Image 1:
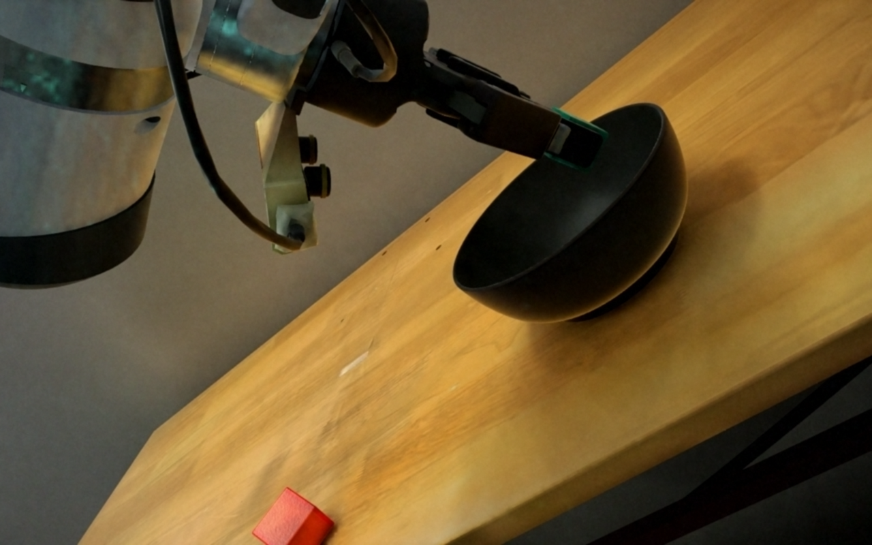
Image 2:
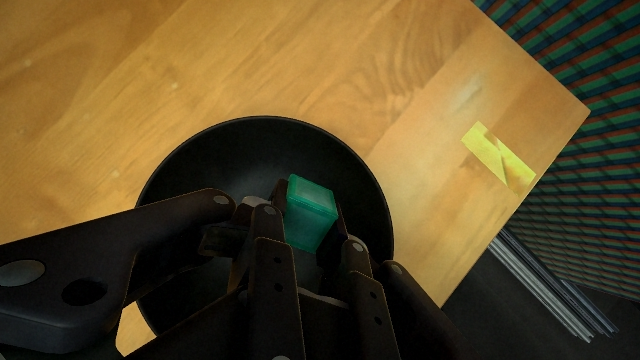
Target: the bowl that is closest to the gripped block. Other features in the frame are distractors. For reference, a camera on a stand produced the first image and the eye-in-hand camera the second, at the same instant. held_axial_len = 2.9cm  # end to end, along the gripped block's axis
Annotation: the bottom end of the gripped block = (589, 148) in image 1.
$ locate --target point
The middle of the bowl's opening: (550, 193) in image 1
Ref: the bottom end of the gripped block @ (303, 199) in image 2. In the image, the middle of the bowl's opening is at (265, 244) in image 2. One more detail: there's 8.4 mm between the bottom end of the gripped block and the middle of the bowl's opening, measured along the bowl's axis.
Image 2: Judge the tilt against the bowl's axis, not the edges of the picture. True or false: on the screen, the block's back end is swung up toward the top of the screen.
False

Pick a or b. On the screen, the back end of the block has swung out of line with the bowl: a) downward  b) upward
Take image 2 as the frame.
a

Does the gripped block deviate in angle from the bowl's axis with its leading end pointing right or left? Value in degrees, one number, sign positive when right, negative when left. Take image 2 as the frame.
+0.7

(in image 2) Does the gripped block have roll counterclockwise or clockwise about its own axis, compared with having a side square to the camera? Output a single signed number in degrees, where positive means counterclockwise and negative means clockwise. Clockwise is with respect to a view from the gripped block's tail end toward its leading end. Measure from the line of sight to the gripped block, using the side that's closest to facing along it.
-24.7

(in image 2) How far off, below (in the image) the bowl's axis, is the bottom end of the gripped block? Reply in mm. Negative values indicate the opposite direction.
-29
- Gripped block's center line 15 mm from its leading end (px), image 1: (570, 139)
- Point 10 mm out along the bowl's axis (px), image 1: (540, 182)
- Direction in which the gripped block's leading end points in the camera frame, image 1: [0.89, 0.28, 0.37]
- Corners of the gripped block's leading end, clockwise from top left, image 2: (291, 172), (333, 191), (313, 224), (273, 208)
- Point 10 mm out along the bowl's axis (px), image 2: (263, 248)
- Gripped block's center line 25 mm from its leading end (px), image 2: (302, 222)
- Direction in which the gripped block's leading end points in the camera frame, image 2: [-0.06, -0.40, 0.92]
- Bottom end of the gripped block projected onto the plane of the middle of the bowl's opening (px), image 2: (303, 199)
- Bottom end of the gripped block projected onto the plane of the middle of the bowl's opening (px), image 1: (597, 158)

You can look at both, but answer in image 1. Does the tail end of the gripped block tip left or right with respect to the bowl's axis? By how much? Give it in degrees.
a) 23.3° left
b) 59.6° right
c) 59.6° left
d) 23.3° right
a
